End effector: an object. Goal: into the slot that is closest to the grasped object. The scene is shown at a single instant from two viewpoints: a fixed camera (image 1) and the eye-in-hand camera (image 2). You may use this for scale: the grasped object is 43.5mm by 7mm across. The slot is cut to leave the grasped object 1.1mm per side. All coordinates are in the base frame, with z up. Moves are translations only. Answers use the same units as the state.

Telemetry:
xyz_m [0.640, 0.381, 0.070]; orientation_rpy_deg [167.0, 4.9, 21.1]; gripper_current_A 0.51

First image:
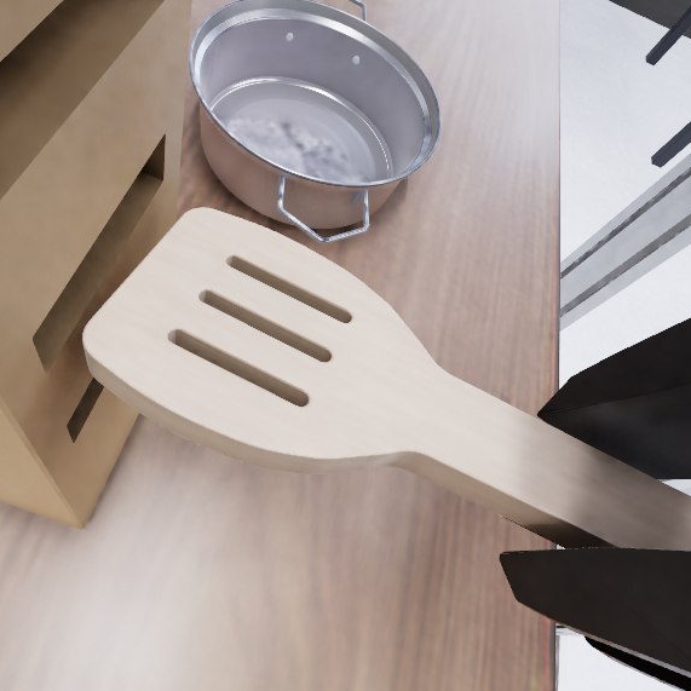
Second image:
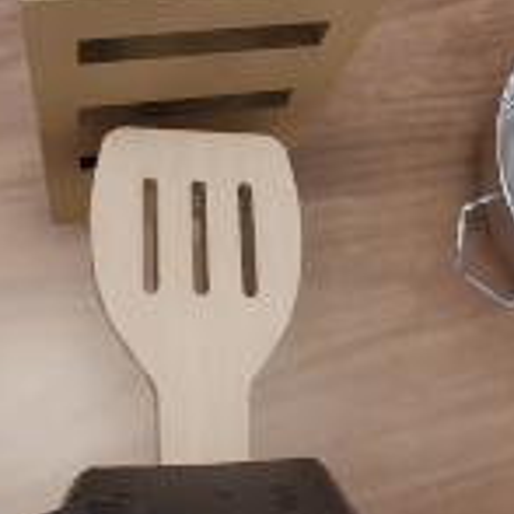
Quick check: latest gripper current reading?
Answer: 0.51 A
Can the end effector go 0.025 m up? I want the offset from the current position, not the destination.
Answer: [0.000, 0.000, 0.025]
